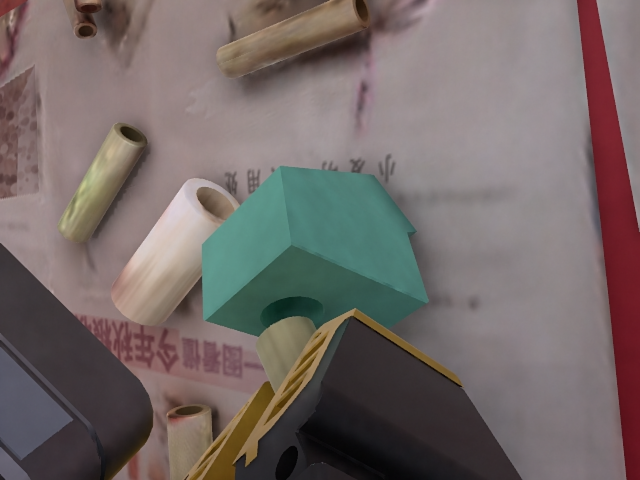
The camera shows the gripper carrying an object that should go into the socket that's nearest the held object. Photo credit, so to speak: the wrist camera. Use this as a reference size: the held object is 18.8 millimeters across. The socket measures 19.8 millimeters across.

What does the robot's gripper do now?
Tilt the object's tail end 16° to the left, pivoting on its leading end. Move the object 3.2 mm to the right and 0.6 mm toward the viewer. Then slide it straight in.
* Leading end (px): (284,335)
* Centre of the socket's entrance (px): (292,315)
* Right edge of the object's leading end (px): (313,324)
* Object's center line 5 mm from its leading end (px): (290,348)
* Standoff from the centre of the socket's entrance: 6.4 mm
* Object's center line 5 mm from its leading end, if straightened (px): (286,350)
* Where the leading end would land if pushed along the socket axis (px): (282,317)
